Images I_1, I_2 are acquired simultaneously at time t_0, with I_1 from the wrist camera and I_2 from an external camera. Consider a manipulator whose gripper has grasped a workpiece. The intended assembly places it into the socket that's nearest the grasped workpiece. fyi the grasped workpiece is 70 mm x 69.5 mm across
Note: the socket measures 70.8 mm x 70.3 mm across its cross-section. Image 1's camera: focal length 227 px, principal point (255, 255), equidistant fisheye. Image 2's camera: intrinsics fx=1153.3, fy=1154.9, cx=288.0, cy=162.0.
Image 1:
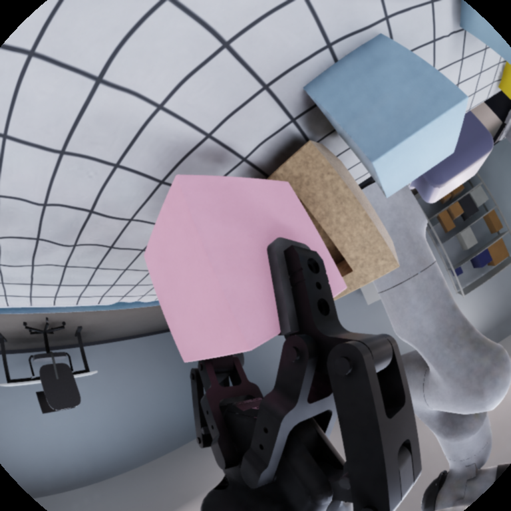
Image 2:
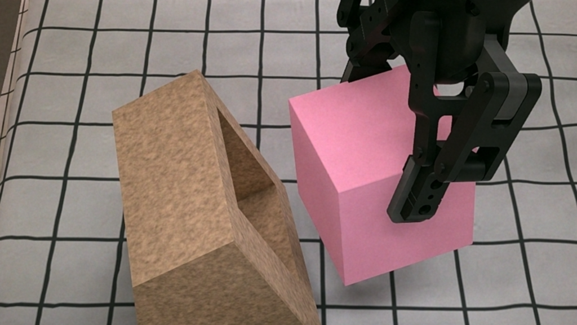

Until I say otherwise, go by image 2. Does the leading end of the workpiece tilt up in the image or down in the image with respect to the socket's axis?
up
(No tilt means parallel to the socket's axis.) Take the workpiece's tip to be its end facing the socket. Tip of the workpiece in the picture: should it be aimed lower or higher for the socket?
lower
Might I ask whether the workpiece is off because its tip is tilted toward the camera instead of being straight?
Yes
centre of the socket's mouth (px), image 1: (289, 256)
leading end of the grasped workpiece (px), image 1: (278, 259)
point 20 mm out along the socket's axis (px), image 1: (280, 268)
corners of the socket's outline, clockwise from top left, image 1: (232, 244), (294, 191), (353, 271), (283, 307)
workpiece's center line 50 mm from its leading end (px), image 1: (213, 277)
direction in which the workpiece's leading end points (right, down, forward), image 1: [0.72, -0.17, 0.68]
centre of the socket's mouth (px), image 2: (258, 195)
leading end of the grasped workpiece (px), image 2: (316, 192)
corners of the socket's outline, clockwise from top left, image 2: (216, 105), (275, 184), (300, 284), (238, 207)
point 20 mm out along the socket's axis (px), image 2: (293, 178)
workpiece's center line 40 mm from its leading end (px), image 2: (390, 169)
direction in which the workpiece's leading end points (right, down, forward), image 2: [-0.94, 0.29, -0.18]
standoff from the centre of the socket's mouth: 27.5 mm
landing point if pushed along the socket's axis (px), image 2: (267, 215)
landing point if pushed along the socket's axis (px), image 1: (291, 243)
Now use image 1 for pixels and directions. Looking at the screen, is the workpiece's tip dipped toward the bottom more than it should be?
Yes
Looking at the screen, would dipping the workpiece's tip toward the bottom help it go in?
No
